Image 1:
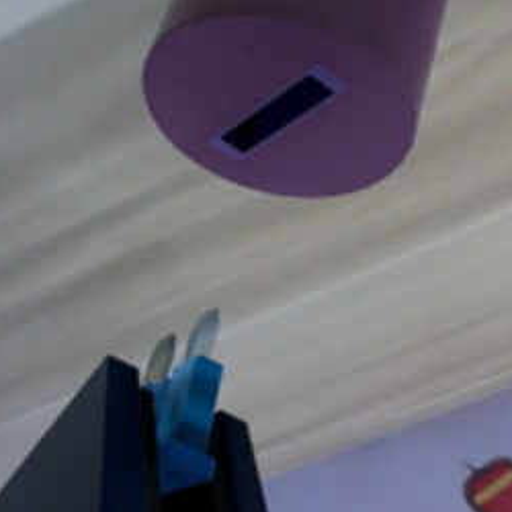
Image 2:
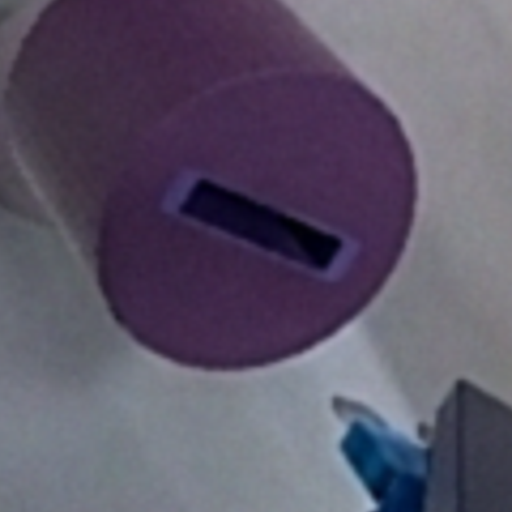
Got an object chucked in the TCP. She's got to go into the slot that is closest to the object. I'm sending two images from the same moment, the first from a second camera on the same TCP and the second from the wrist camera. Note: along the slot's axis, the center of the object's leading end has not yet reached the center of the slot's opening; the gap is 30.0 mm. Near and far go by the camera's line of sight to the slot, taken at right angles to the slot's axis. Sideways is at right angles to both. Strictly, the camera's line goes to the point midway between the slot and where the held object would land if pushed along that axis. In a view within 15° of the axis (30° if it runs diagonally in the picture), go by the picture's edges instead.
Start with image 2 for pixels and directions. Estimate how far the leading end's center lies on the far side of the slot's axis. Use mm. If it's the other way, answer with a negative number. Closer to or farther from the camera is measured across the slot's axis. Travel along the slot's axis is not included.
2
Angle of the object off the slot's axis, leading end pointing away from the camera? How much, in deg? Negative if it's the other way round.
3
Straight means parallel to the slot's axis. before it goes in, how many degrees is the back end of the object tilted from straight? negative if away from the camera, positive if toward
+3°
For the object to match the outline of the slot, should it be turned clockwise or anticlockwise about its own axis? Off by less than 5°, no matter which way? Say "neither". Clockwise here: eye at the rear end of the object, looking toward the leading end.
neither
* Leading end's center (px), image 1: (186, 326)
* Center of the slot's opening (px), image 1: (274, 116)
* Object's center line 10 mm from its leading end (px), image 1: (164, 408)
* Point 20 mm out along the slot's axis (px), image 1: (231, 257)
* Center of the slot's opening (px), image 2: (263, 226)
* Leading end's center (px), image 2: (391, 416)
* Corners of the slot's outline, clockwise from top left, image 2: (199, 177), (345, 240), (323, 273), (177, 212)
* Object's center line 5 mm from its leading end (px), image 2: (415, 446)
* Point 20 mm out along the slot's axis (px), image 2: (350, 333)
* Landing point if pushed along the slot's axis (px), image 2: (256, 249)
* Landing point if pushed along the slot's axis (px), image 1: (254, 109)
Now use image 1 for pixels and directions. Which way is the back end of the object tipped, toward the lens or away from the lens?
Toward the lens
